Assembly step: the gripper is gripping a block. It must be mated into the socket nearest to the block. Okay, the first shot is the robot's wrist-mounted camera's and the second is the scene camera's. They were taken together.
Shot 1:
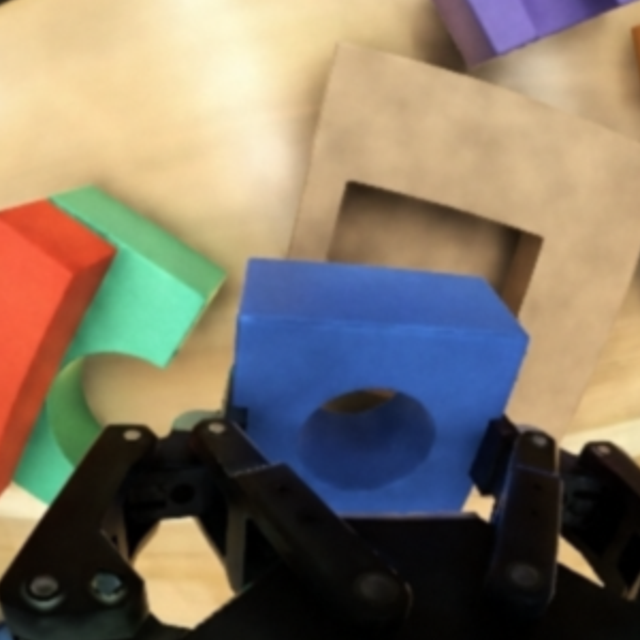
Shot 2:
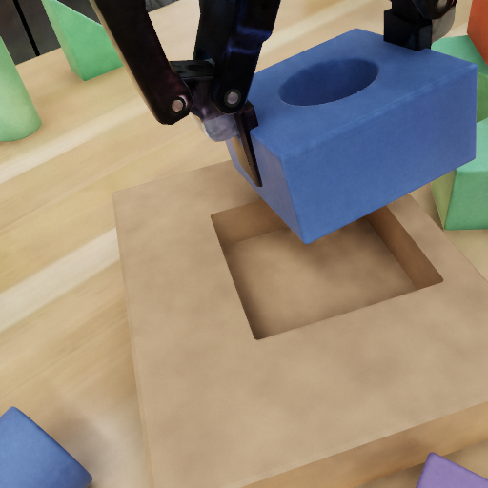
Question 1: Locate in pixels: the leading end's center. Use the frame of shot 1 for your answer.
[353, 369]
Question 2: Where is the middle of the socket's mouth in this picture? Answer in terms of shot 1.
[420, 307]
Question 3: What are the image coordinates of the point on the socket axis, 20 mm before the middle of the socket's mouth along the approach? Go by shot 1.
[429, 327]
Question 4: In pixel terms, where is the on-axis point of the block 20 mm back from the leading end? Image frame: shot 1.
[360, 406]
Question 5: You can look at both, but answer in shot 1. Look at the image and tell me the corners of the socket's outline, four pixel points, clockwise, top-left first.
[345, 178], [545, 236], [477, 416], [294, 375]
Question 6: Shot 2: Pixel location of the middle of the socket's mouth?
[314, 244]
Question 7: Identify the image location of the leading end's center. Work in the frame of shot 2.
[341, 163]
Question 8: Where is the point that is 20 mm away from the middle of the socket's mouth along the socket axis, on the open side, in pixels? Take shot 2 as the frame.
[313, 208]
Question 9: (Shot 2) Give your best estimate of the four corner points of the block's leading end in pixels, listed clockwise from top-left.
[232, 167], [366, 103], [479, 158], [306, 247]
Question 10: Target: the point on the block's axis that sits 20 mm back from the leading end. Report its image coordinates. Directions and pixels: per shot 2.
[333, 122]
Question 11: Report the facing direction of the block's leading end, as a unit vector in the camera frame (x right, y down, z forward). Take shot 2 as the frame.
[0.29, 0.74, 0.61]
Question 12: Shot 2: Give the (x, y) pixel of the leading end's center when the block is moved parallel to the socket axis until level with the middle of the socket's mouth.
[341, 203]
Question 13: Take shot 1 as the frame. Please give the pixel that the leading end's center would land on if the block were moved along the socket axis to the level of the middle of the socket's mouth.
[351, 343]
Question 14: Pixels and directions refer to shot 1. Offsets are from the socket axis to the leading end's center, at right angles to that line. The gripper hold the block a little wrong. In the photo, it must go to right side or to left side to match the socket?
Right side
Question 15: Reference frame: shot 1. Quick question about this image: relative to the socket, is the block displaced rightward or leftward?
It's displaced leftward.
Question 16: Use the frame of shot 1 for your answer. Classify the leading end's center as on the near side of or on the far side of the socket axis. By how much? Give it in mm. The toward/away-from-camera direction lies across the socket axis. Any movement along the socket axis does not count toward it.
6.9 mm to the far side
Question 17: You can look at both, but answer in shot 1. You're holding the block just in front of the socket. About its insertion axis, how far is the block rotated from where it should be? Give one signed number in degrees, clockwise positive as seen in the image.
-8°
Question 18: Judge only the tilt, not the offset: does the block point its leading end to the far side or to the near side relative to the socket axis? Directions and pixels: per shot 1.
near side
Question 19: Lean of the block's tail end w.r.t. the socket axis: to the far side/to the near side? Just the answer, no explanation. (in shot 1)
far side
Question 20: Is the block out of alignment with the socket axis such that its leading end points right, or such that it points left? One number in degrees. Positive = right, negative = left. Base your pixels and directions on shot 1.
-3
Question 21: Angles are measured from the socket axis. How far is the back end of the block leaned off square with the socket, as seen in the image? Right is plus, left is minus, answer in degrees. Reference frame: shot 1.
3°
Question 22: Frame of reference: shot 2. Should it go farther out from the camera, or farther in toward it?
Farther in toward the camera, 26.4 mm.
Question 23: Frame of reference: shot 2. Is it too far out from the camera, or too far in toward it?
Too far out from the camera, 26.4 mm.
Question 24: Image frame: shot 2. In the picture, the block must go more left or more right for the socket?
More left
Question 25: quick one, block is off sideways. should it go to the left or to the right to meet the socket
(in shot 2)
to the left
